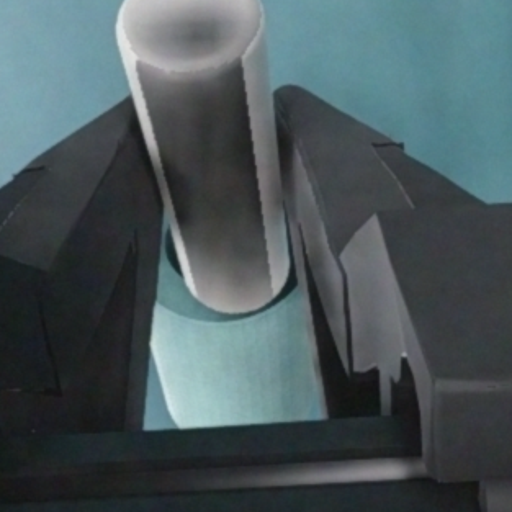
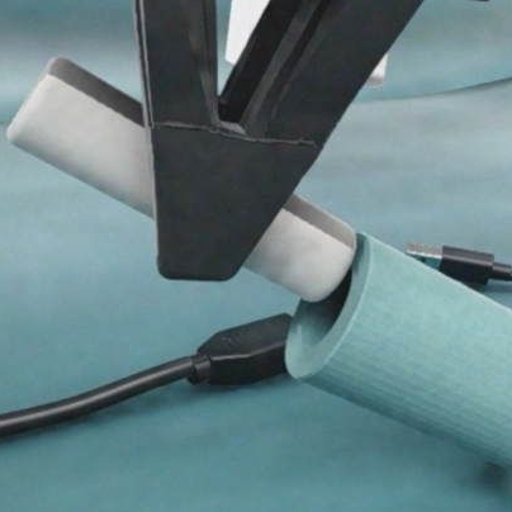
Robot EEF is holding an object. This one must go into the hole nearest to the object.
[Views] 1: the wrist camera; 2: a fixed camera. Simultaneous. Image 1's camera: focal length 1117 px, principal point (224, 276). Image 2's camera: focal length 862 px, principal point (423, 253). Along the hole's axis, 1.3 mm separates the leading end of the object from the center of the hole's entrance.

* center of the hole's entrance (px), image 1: (220, 240)
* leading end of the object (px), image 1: (237, 270)
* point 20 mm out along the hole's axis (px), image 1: (210, 164)
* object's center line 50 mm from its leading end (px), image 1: (201, 64)
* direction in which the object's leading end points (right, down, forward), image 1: [0.09, 0.46, 0.88]
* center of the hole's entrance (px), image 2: (326, 303)
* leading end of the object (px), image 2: (334, 266)
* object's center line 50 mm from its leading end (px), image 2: (82, 124)
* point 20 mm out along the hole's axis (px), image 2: (229, 257)
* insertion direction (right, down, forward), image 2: [0.80, 0.43, 0.41]
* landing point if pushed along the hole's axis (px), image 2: (340, 269)
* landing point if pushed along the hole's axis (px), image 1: (237, 274)
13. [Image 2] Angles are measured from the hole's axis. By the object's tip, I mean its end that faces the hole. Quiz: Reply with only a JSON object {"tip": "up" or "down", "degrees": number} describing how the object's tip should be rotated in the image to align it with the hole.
{"tip": "up", "degrees": 2.6}
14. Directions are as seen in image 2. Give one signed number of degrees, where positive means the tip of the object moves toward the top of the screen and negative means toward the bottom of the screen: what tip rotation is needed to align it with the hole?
2.6
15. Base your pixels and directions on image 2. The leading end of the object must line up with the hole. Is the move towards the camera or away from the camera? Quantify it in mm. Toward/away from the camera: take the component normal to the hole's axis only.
towards, 1.1 mm
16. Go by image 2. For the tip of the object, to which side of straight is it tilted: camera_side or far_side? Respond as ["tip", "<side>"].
["tip", "far_side"]
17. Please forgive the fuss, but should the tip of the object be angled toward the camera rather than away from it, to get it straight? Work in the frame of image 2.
Yes
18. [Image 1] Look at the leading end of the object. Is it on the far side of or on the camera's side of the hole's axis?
camera's side
